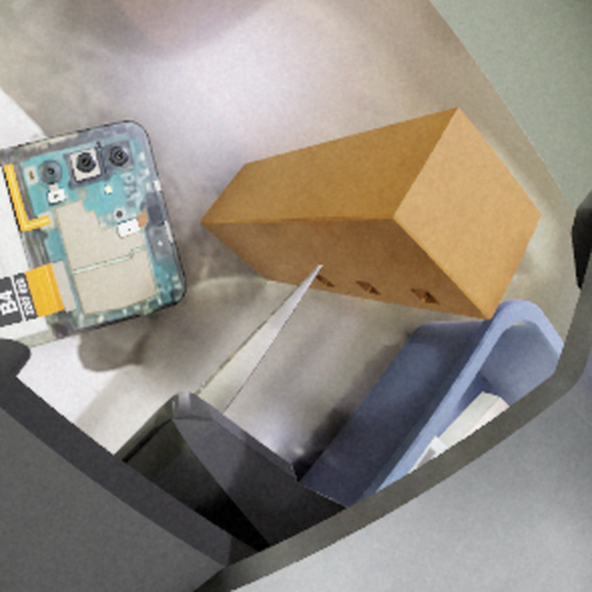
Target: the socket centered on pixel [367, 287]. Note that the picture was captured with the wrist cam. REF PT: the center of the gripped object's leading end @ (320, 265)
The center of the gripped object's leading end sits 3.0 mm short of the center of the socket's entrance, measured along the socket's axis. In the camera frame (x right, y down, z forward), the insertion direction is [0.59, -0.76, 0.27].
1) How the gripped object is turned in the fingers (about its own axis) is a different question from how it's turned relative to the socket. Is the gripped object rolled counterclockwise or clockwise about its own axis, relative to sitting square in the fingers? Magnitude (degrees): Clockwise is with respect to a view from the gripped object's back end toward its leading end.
Unclear from this view: probably between 10 deg clockwise and 36 deg counterclockwise. A closer look or another angle would help.
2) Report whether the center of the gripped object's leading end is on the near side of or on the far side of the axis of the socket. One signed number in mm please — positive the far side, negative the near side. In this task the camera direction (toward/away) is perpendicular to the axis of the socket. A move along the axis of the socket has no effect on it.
-3
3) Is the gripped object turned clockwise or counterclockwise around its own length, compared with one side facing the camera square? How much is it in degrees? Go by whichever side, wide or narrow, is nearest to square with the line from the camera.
Can't tell exactly from this view: probably between 19 deg clockwise and 26 deg counterclockwise. I'd look again from closer, or from another side.
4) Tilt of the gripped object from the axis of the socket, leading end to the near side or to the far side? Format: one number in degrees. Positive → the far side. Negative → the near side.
0
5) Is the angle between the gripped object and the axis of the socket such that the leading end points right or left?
right
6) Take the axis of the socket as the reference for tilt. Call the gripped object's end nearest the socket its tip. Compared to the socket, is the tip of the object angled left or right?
Right.
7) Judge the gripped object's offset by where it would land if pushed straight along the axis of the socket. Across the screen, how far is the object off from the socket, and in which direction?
15 mm to the left
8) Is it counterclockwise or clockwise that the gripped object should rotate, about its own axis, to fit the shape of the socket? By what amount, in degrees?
Can't tell exactly from this view: probably between 36 deg clockwise and 9 deg counterclockwise. A closer look or another angle would help.
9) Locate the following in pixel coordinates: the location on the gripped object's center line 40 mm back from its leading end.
(229, 378)
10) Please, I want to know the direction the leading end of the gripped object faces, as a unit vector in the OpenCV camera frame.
[0.63, -0.73, 0.26]
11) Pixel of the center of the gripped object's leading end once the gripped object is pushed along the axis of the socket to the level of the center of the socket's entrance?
(326, 256)
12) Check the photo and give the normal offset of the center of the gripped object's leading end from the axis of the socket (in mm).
15 mm
